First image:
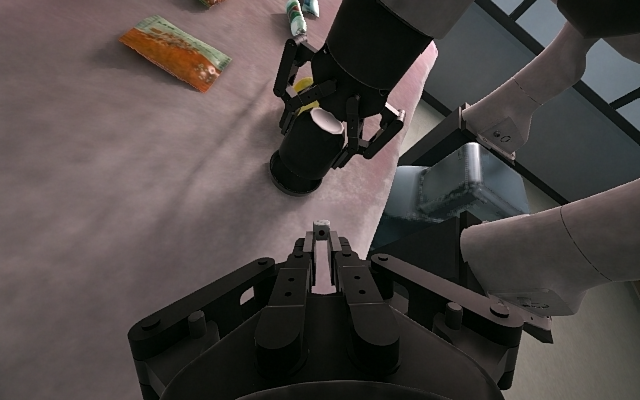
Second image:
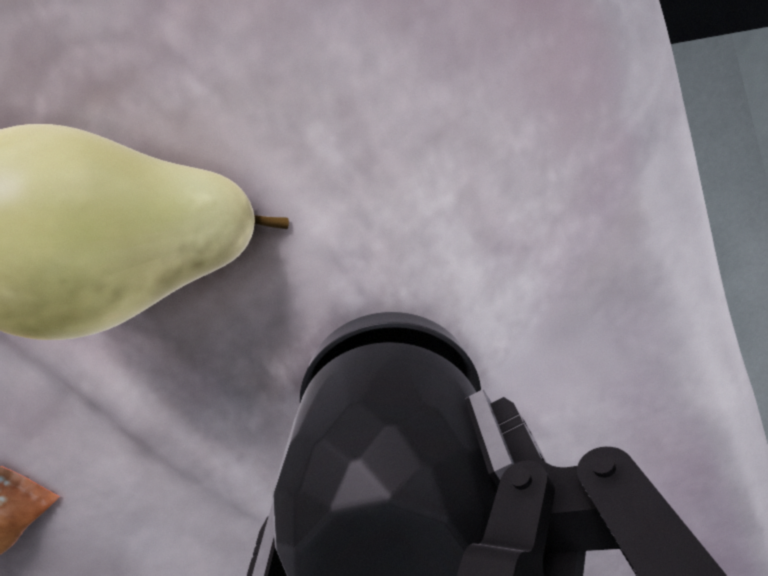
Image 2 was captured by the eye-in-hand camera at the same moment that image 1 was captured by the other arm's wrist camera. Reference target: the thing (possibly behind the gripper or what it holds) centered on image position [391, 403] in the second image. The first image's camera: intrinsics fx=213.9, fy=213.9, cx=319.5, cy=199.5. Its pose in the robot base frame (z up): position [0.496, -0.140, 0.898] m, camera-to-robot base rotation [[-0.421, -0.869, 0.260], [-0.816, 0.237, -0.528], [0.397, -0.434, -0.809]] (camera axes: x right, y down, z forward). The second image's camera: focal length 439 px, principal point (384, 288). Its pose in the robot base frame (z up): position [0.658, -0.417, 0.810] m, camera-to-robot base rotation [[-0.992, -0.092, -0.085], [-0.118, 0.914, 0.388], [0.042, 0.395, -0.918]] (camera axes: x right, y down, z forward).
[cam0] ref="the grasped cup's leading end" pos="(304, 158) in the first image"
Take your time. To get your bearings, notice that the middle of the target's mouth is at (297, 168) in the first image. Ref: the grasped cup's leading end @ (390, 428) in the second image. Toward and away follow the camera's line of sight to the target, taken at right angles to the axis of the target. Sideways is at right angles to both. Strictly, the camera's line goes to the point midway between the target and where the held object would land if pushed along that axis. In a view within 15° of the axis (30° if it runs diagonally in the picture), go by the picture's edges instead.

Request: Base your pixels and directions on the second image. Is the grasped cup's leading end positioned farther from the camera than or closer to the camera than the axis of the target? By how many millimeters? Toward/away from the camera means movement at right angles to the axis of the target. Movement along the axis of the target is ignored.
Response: closer, 4.8 mm
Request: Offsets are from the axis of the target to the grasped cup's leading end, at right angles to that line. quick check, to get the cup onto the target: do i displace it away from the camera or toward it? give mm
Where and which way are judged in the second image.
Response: away from the camera, 4.8 mm
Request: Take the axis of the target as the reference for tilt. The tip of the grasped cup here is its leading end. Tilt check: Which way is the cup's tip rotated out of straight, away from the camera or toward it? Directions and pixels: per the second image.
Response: The tip is rotated 8.2° away from the camera.
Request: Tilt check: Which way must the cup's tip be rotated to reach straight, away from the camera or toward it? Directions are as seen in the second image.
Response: The tip must be rotated 8.2° toward the camera.
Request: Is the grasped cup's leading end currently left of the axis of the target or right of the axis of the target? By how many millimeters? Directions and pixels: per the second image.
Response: left, 1.2 mm
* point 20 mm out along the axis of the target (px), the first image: (301, 161)
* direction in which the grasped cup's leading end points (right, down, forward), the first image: [-0.46, 0.54, 0.71]
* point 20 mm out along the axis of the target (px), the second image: (393, 434)
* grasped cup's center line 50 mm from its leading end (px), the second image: (387, 526)
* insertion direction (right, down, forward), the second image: [-0.04, -0.40, 0.92]
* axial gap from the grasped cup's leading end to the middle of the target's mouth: 21.9 mm
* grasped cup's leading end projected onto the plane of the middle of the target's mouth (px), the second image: (387, 395)
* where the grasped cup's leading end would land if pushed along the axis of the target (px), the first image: (299, 167)
